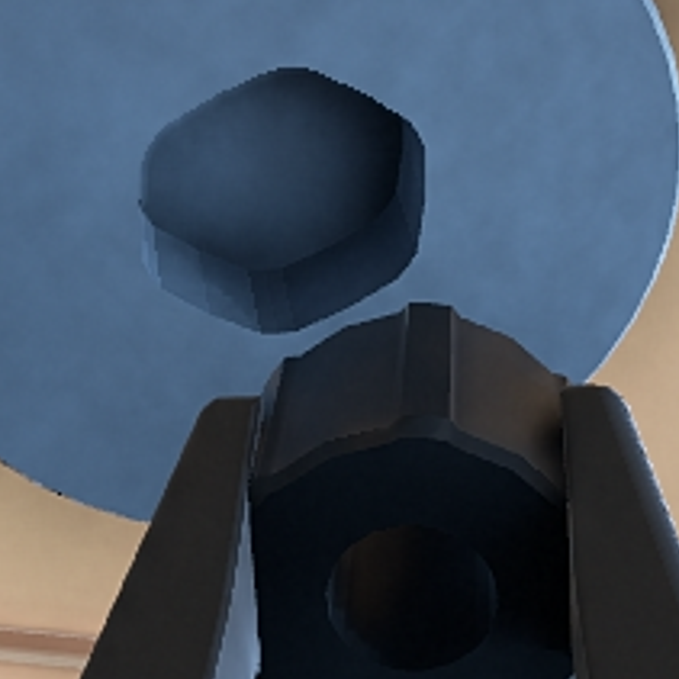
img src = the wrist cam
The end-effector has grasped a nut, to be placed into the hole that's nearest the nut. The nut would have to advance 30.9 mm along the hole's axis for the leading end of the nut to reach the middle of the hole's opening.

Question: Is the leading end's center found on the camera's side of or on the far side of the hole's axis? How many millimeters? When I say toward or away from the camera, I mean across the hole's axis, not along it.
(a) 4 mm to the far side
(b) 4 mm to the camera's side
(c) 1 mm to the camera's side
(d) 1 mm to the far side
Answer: d
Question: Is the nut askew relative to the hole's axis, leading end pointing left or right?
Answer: right
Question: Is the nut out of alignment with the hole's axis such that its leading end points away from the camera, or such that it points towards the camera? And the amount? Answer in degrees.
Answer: away, 10°
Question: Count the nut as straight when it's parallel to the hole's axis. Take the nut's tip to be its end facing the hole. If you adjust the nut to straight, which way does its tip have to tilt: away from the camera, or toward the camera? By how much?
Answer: Toward the camera, 10 degrees
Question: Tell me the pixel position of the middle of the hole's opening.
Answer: [284, 205]
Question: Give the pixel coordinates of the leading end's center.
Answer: [419, 451]
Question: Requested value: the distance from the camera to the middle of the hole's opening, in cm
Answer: 14.8 cm
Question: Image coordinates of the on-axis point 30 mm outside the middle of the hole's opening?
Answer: [342, 445]
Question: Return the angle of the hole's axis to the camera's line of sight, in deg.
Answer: 31°
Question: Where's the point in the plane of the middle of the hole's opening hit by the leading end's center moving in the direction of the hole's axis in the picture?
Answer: [345, 205]
